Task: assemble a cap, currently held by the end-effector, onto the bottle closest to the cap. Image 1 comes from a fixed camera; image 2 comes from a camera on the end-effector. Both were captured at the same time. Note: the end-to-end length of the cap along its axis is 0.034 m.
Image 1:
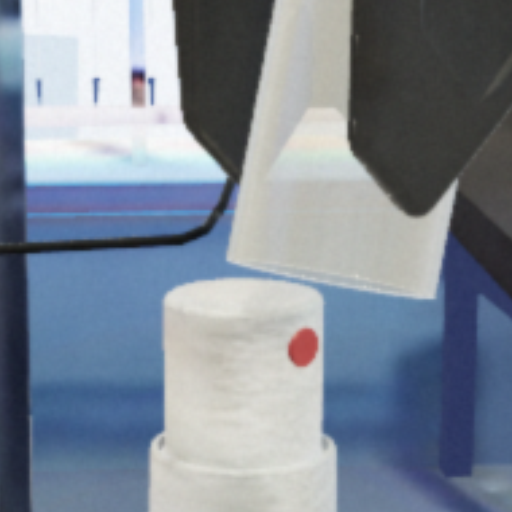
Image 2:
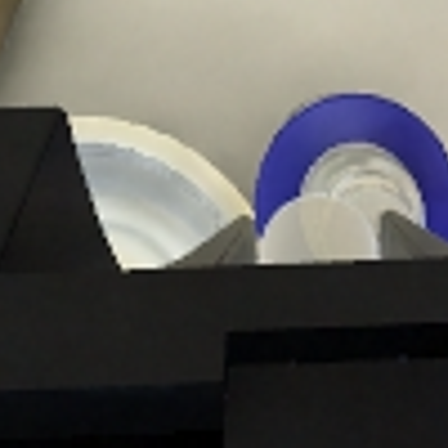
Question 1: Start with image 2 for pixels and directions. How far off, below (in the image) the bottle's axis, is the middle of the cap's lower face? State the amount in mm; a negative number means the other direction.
3

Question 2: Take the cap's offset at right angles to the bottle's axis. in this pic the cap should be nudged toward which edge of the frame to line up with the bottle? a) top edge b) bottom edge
a

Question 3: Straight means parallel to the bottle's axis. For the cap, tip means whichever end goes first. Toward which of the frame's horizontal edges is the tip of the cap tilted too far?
Toward the top edge

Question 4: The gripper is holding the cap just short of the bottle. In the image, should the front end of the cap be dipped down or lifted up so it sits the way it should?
down

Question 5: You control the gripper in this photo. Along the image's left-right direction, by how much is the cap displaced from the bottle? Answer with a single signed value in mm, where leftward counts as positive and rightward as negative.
+10 mm

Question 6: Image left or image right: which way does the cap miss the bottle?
Image left

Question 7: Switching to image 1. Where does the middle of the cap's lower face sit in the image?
(329, 279)

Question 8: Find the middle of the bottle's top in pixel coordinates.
(243, 293)

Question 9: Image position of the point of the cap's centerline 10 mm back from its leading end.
(348, 184)

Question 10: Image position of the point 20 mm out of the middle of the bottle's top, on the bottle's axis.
(242, 107)

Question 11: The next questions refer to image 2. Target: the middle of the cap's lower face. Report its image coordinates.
(318, 257)

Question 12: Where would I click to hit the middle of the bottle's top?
(373, 236)

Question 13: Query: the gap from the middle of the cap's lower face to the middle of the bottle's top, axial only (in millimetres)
3 mm

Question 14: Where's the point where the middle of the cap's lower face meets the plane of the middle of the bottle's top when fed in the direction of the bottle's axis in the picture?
(318, 254)

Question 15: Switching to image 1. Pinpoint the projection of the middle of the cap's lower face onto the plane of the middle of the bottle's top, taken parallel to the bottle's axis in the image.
(329, 304)
